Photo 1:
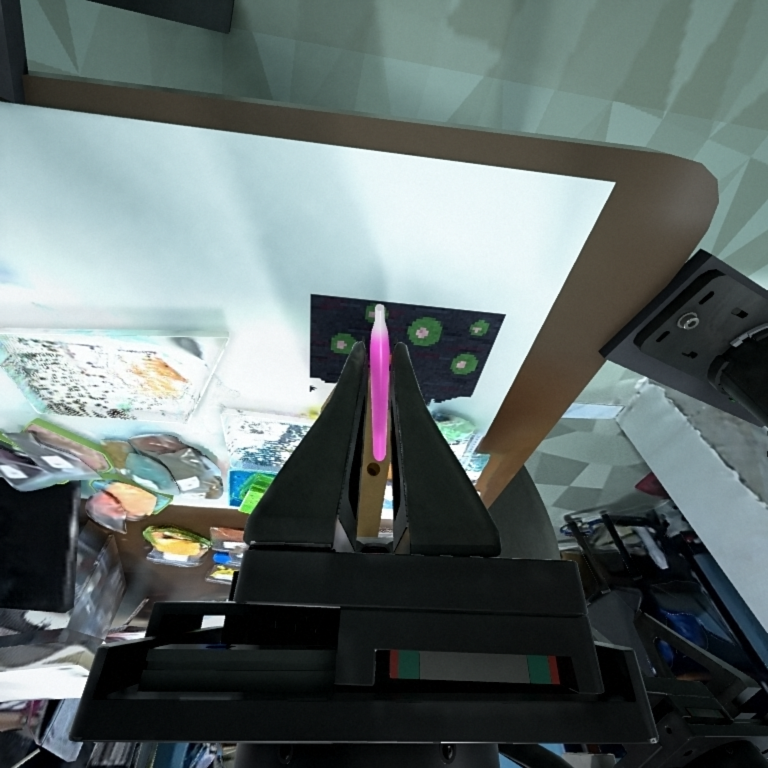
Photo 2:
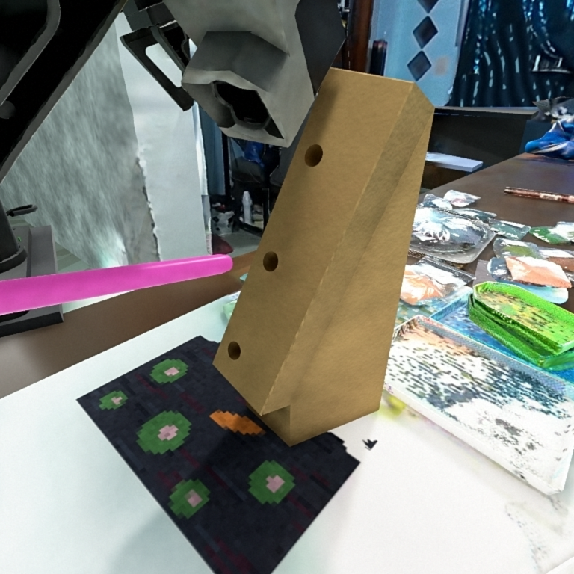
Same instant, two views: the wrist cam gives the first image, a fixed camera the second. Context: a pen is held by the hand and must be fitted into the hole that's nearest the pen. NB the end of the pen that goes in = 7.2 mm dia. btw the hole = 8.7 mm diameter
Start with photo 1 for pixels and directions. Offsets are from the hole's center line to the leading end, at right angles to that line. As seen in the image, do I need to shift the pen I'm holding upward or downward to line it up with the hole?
downward

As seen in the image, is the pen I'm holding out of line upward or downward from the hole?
upward

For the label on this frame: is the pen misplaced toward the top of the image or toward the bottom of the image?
Top

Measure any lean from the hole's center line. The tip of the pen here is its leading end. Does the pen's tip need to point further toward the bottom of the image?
No

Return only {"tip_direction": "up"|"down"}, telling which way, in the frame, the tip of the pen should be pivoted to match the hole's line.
{"tip_direction": "up"}

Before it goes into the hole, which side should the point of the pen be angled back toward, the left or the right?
It should be angled back toward the left.

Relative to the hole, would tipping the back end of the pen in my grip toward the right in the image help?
Yes

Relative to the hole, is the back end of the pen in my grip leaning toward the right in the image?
No
